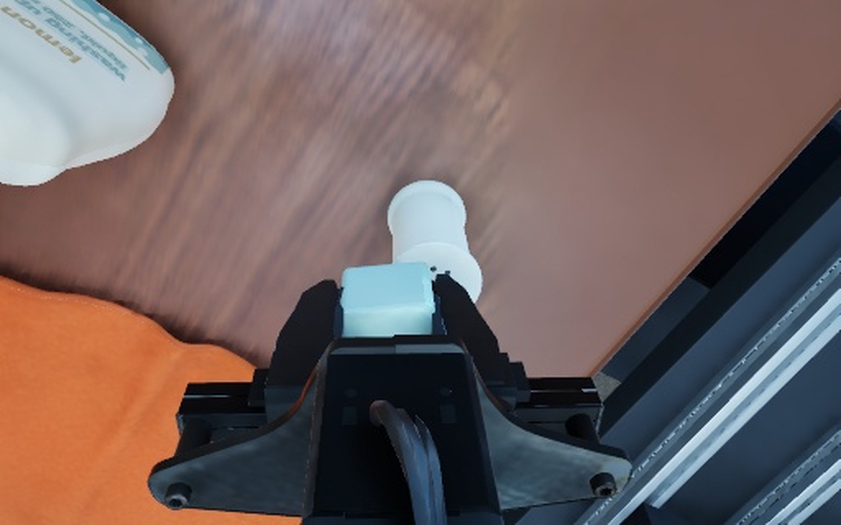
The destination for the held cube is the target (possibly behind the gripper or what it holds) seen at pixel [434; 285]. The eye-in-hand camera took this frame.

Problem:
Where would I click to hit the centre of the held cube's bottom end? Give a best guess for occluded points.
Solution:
(389, 298)
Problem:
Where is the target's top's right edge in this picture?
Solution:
(482, 283)
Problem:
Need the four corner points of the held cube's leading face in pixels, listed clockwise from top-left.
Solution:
(342, 266), (427, 258), (433, 328), (352, 336)
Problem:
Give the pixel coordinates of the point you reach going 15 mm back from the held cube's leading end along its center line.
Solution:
(389, 327)
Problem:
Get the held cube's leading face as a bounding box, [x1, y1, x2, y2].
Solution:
[342, 258, 433, 336]
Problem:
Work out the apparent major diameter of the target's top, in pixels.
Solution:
96 px
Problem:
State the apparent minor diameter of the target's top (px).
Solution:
81 px
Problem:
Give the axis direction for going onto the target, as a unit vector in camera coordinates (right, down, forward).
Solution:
[-0.04, -0.50, 0.87]
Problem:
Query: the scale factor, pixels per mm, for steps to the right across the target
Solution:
3.3
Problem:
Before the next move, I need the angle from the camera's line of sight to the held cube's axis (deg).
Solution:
32 degrees
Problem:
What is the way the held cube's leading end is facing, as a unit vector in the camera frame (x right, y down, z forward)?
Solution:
[-0.06, -0.49, 0.87]
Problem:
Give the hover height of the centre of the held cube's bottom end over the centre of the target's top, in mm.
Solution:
7 mm
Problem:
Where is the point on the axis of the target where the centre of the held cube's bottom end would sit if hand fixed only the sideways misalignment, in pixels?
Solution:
(435, 297)
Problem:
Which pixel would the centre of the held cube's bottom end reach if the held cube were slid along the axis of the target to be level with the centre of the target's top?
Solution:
(389, 286)
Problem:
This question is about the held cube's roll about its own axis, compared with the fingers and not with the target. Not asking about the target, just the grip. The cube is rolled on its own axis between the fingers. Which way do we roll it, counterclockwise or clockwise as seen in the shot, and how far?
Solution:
Clockwise, 6°
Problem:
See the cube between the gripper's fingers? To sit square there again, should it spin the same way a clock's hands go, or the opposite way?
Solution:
It should spin the same way as a clock's hands, by 6°.
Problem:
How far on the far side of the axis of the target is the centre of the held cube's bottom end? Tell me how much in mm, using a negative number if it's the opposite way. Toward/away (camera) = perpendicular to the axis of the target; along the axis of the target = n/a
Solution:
-1
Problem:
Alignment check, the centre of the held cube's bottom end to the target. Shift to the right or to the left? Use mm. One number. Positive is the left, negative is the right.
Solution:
-14
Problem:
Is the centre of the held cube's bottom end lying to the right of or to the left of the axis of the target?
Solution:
Left
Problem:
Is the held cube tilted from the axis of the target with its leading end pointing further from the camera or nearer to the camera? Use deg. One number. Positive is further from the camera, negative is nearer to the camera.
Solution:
1
